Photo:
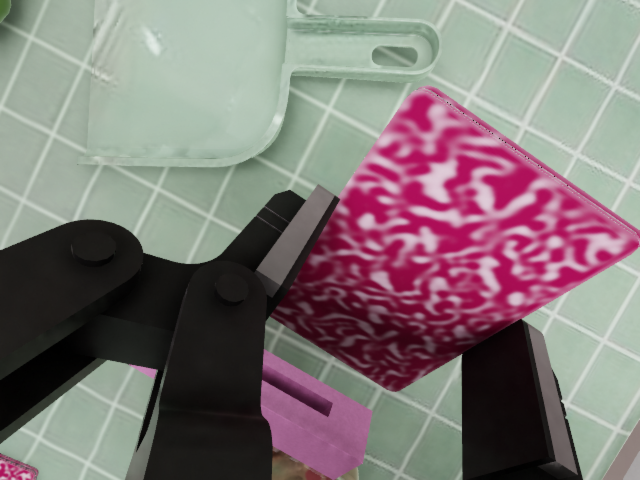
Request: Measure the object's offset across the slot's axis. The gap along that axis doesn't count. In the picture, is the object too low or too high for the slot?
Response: It's too low in the picture.
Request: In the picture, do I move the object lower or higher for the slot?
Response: Move it higher in the picture.
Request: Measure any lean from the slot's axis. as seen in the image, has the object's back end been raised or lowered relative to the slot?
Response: it's been lowered.
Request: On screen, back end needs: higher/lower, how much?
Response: Higher, 3°
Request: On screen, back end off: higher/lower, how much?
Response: Lower, 3°
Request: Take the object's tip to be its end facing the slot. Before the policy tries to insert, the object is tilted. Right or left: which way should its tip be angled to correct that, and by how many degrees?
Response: Right, 3 degrees
